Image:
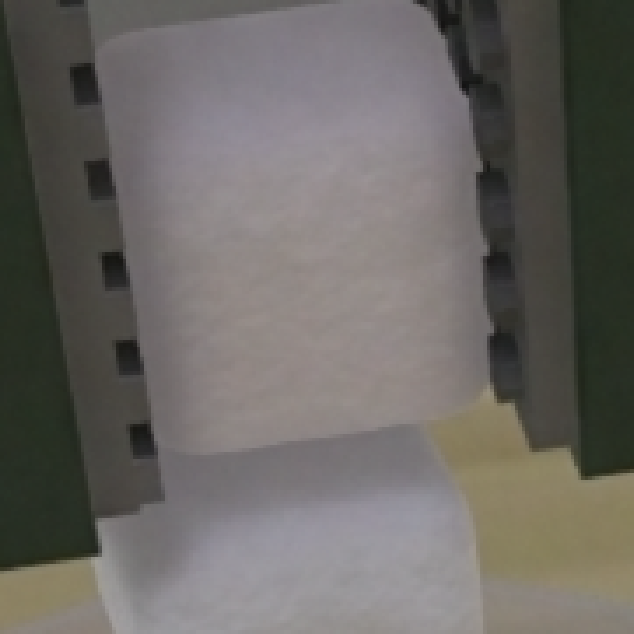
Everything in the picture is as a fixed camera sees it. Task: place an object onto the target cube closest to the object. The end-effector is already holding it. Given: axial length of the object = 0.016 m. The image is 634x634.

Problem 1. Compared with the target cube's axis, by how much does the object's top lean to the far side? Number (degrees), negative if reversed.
-1

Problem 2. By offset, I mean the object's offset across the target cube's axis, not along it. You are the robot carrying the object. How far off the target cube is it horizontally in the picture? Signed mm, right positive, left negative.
+2.2 mm

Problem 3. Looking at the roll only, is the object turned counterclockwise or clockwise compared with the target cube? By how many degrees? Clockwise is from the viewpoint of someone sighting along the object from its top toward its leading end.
clockwise, 5°

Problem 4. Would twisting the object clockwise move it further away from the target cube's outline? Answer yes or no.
Yes

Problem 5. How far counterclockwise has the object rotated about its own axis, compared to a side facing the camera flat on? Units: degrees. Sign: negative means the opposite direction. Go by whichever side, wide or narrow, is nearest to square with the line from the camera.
6
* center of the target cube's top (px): (266, 444)
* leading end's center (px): (308, 381)
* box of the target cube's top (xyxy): [73, 328, 469, 573]
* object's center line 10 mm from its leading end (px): (286, 190)
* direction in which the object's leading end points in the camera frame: [0.01, 0.74, 0.67]
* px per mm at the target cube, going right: 21.9
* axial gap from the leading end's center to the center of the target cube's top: 0.0027 m
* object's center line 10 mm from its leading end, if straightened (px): (287, 189)
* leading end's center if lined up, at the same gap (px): (260, 396)
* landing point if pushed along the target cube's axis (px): (314, 429)
